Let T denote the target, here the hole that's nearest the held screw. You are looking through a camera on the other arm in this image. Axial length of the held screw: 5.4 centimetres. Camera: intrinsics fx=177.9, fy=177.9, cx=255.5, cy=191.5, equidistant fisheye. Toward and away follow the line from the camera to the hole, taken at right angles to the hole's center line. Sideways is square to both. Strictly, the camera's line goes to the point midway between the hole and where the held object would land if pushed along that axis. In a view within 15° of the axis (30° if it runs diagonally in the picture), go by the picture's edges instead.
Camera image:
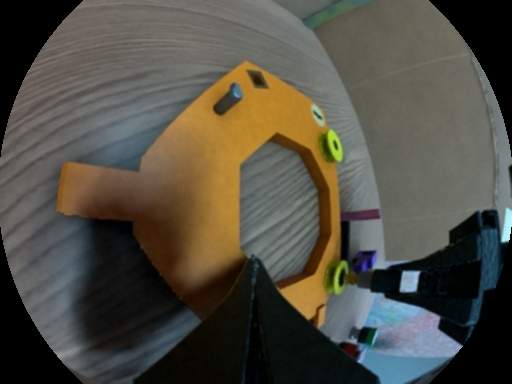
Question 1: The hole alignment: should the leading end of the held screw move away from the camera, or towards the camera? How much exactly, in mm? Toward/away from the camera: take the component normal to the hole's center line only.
Hard to tell from this view: probably between 1.0 mm away and 14.0 mm away. I'd look again from closer, or from another side.
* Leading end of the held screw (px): [344, 277]
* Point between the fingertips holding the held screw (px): [387, 281]
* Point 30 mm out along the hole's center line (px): [372, 280]
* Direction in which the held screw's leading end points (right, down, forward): [-0.66, 0.11, 0.74]
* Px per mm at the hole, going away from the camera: 0.3
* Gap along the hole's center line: 4.6 mm
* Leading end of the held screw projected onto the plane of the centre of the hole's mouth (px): [340, 277]
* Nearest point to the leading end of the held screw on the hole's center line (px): [346, 278]
